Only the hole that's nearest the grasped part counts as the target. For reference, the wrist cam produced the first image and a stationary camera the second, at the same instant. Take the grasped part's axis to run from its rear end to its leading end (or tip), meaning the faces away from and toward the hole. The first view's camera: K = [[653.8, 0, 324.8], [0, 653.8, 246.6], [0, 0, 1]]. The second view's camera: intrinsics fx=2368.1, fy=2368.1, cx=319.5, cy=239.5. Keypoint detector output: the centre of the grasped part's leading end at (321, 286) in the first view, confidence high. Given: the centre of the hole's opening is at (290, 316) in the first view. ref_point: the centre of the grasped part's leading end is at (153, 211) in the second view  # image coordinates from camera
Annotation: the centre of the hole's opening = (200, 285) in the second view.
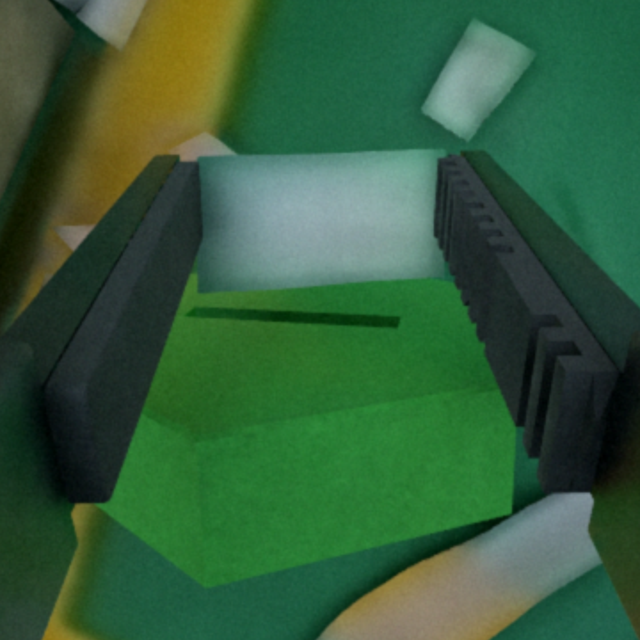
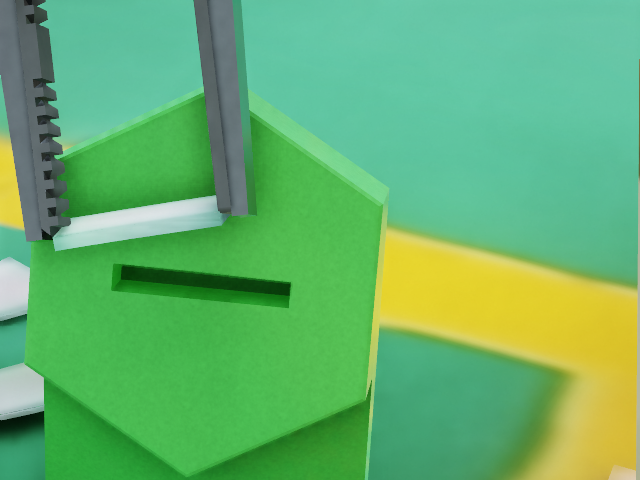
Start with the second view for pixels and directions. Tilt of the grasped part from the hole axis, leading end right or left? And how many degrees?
Left, 1 degree

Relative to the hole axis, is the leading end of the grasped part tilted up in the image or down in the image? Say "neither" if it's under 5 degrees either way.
neither

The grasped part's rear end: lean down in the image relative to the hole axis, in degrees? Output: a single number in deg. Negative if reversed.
1

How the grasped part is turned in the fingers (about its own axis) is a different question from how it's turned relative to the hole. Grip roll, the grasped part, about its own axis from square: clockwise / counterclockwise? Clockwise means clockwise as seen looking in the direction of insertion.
Counterclockwise

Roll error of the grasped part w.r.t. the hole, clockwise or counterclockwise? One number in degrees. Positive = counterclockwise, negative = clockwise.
14

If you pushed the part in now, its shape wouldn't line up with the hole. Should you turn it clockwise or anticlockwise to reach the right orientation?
Turn it clockwise.

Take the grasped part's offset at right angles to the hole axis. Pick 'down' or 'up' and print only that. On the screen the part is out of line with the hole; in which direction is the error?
up
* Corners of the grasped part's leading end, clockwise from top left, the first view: (200, 288), (439, 279), (444, 284), (197, 293)
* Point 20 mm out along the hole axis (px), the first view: (287, 213)
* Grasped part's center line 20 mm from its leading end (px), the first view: (317, 156)
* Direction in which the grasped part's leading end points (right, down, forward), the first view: [0.03, 0.98, 0.20]
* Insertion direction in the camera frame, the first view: [0.02, 0.97, 0.22]
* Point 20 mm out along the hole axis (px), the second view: (187, 305)
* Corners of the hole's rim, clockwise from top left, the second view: (113, 263), (291, 281), (288, 309), (111, 290)
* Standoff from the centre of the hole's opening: 11.9 mm
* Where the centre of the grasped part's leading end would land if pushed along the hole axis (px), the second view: (162, 201)
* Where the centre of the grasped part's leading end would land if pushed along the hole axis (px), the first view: (322, 358)
